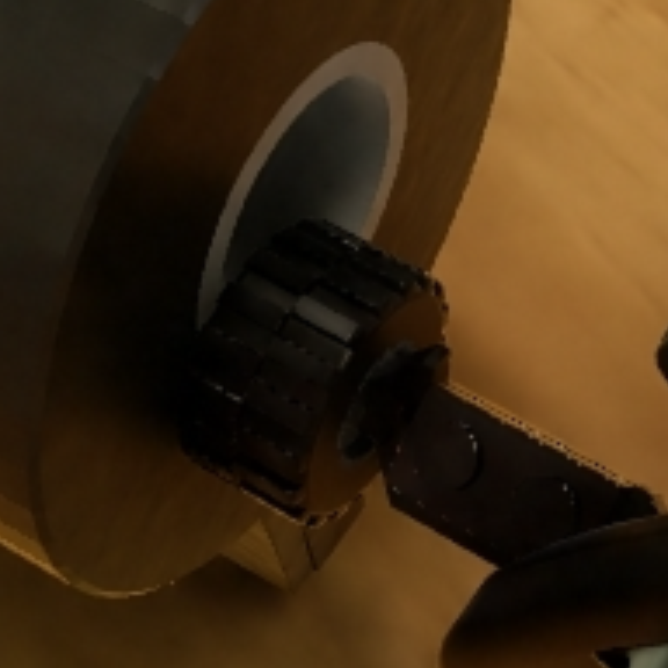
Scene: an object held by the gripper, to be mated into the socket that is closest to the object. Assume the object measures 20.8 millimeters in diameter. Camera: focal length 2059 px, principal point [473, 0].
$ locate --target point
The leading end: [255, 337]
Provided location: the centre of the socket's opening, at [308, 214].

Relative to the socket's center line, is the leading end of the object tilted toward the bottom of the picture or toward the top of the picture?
up
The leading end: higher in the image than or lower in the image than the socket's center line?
lower
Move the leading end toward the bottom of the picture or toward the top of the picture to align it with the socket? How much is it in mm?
up, 10.2 mm
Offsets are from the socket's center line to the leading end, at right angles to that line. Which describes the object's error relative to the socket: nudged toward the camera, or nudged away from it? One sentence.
It's nudged toward the camera.
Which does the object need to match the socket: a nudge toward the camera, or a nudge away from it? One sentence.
It needs a nudge away from the camera.
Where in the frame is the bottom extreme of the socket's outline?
[238, 352]
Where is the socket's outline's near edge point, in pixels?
[253, 181]
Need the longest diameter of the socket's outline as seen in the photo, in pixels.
305 px
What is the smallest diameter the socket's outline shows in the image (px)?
119 px
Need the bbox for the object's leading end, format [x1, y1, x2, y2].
[169, 214, 334, 459]
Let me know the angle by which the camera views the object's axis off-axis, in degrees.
66°
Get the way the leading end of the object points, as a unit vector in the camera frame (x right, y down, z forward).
[-0.84, -0.38, 0.39]
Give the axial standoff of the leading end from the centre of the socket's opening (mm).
1.3 mm
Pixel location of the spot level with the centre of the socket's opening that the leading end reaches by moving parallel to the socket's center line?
[241, 329]
